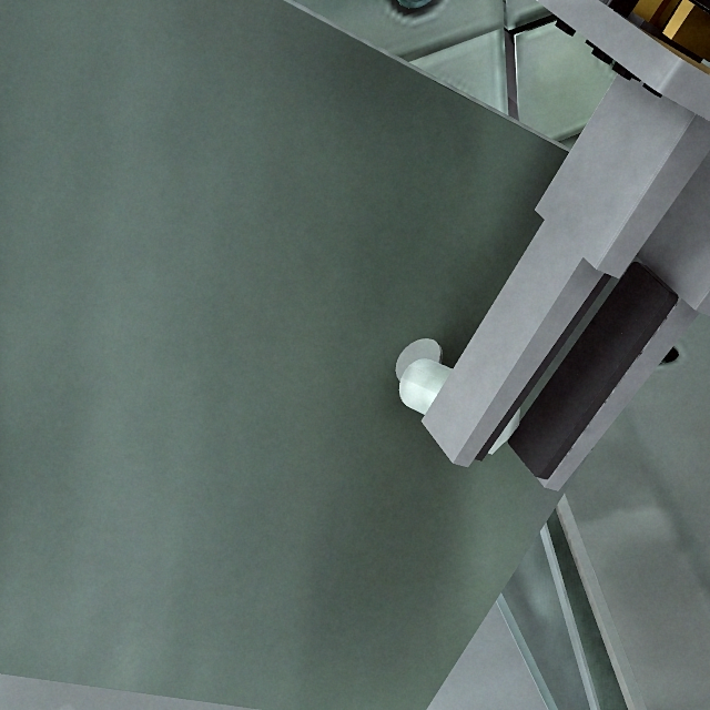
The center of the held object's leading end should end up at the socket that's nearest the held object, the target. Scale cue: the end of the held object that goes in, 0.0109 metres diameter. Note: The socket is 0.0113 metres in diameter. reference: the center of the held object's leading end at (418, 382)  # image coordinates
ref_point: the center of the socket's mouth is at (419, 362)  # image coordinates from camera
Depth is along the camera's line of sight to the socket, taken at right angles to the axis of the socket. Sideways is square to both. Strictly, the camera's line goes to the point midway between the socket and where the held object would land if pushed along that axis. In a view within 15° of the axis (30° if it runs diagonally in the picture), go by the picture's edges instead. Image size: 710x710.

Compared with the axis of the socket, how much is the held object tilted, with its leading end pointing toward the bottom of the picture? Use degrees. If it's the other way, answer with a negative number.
13

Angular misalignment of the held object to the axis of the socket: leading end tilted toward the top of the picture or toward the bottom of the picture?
Down
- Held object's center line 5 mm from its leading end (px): (432, 389)
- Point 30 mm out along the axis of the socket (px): (494, 435)
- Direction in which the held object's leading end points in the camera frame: [-0.56, -0.25, 0.79]
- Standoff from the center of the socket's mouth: 2.1 mm
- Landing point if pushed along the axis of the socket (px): (413, 378)
